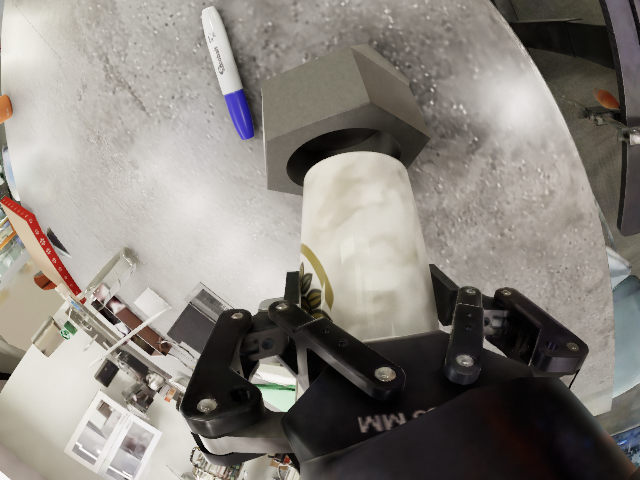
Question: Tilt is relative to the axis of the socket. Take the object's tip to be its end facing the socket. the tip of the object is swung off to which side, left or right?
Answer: right
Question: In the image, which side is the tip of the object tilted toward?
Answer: Right
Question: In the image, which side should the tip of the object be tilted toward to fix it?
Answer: Left
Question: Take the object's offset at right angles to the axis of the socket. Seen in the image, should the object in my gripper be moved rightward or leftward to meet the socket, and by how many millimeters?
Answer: Leftward, 5 mm
